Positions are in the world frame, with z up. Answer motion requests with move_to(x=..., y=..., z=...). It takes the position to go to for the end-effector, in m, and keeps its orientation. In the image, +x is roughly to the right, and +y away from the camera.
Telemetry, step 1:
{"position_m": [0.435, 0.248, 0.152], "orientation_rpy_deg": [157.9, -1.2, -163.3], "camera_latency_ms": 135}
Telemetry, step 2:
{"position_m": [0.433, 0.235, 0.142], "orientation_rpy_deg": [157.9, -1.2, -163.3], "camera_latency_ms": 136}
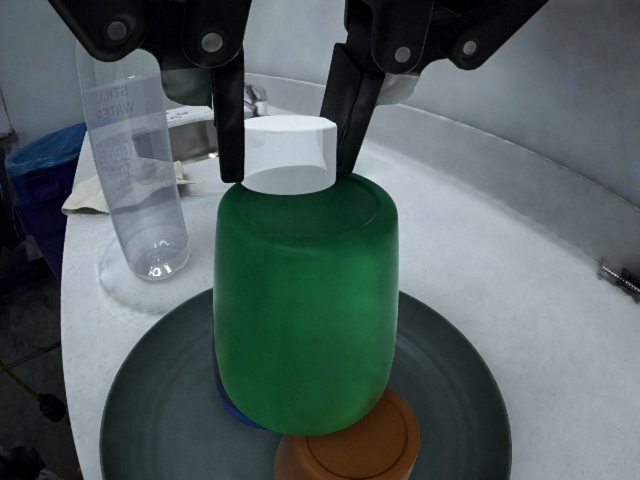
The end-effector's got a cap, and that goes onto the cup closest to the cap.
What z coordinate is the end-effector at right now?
0.142
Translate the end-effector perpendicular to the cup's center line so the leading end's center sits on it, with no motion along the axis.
move_to(x=0.440, y=0.224, z=0.142)
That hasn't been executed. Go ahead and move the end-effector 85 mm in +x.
move_to(x=0.518, y=0.235, z=0.142)
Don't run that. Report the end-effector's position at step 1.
[0.435, 0.248, 0.152]
